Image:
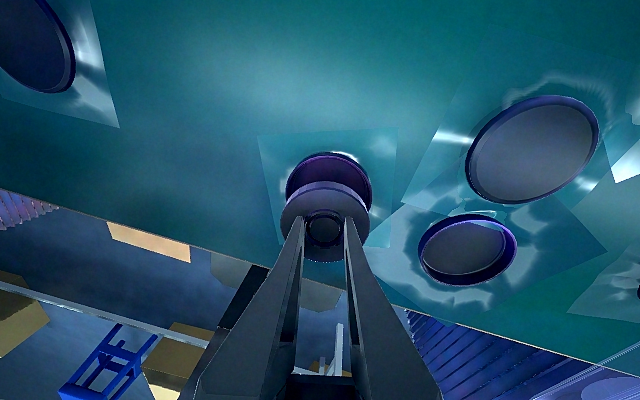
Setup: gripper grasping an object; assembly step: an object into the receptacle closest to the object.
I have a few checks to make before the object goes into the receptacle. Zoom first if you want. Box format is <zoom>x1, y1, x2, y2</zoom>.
<zoom>240, 120, 420, 300</zoom>
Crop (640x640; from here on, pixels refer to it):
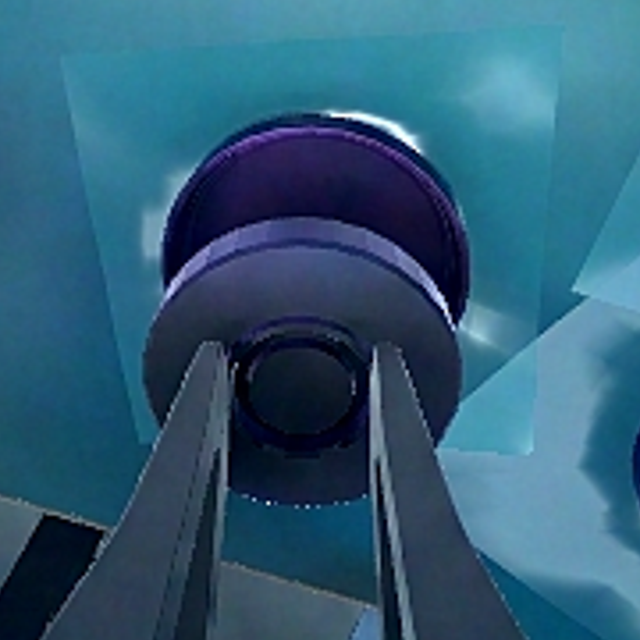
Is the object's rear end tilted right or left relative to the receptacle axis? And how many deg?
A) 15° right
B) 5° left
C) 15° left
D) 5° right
D
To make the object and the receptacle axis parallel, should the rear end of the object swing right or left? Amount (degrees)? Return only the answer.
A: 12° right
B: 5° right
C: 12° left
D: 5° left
D
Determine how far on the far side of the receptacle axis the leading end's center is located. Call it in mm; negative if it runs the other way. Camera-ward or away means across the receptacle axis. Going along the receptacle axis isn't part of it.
7.6
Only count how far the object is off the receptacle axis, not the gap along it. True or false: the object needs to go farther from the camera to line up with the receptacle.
False
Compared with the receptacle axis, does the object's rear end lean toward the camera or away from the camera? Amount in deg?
Toward, 1°
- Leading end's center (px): x=302, y=351
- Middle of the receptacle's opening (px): x=311, y=278
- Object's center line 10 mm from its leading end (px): x=301, y=382
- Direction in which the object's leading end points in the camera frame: [0.04, -0.45, 0.89]
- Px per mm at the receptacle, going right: 5.0
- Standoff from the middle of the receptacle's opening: 15.1 mm
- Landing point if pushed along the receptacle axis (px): x=310, y=312
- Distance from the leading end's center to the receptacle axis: 7.7 mm
